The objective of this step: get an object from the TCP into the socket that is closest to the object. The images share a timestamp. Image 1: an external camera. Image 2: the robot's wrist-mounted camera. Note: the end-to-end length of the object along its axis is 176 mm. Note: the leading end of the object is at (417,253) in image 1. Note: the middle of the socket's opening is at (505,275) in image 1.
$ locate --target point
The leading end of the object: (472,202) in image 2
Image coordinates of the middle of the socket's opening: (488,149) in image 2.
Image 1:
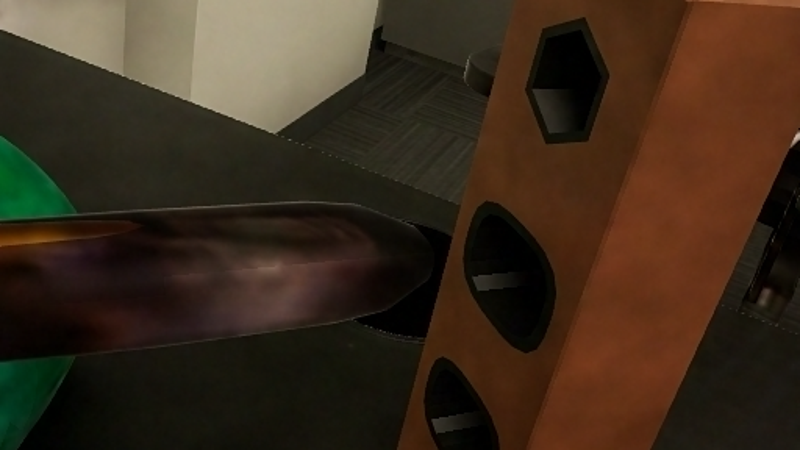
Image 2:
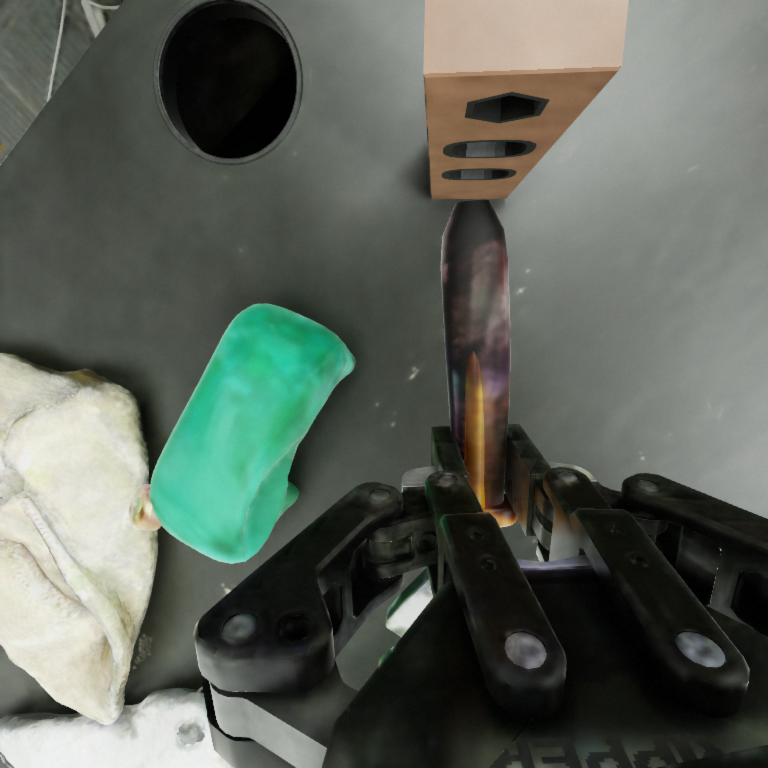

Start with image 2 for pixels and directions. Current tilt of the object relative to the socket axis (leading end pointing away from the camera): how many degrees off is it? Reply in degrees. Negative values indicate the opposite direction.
3
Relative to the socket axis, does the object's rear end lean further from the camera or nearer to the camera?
Nearer
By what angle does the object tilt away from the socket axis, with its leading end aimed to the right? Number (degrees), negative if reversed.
-3
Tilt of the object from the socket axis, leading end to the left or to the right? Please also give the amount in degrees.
Left, 3°
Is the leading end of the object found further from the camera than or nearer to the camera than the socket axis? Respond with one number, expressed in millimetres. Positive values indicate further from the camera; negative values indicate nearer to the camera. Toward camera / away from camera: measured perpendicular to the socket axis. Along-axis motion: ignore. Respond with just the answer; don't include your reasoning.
-3.6
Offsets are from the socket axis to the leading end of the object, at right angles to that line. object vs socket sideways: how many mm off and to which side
4.2 mm, left
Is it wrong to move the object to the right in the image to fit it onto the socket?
No
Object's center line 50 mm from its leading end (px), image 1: (120,272)
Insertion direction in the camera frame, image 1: [0.89, -0.06, 0.45]
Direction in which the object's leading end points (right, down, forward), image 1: [0.86, -0.04, 0.51]
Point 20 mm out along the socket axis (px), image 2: (484,215)
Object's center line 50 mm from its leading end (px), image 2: (472,357)
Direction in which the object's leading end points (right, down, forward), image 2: [-0.03, -0.99, -0.16]
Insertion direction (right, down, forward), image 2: [0.01, -0.98, -0.22]
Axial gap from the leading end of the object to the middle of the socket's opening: 16.3 mm
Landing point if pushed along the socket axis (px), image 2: (475,147)
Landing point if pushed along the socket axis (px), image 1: (497,246)
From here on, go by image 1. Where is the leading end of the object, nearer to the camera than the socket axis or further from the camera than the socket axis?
Further
